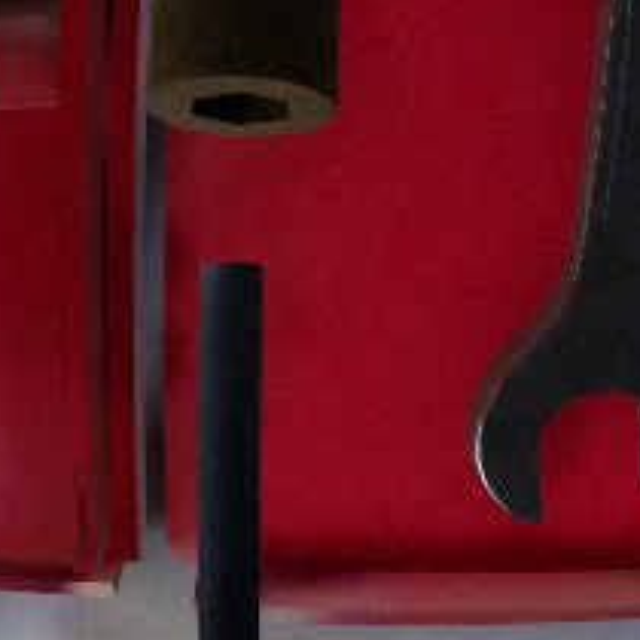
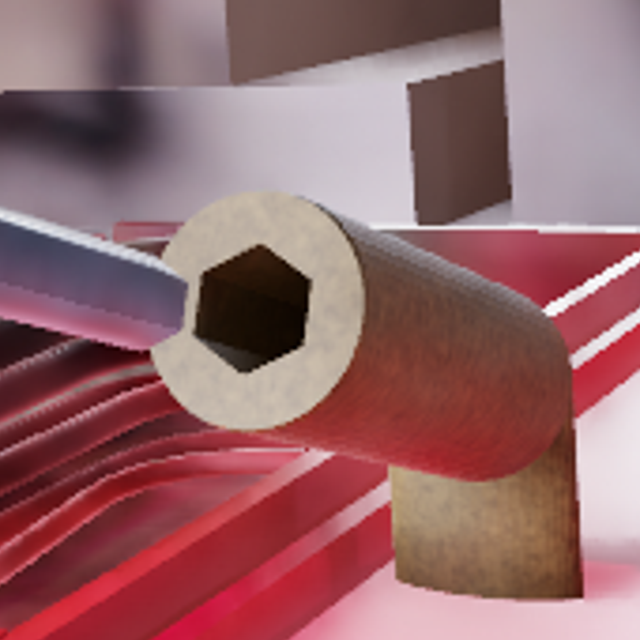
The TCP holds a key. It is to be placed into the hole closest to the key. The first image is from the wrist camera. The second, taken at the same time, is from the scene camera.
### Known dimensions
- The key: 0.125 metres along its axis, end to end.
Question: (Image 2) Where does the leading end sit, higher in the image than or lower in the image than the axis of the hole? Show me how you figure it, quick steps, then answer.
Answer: Leading end at [148, 303], hole at [251, 308]
Gap along the axis ≈ 13.9 mm
Pushed straight in, it lands at [245, 333]
Its miss has a component of 25.3 px down in the image
Scale that way ≈ 14.26 px/mm
Offset = 25.3 / 14.26 = 1.8 mm
Final answer: lower
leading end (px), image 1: [232, 266]
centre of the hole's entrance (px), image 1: [240, 109]
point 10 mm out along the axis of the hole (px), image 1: [236, 219]
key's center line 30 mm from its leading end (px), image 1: [232, 604]
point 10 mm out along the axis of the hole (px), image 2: [183, 286]
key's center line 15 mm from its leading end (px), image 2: [28, 268]
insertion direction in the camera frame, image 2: [0.54, 0.20, 0.82]
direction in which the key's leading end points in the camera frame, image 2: [0.52, 0.19, 0.84]
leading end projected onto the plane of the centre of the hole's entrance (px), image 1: [238, 115]
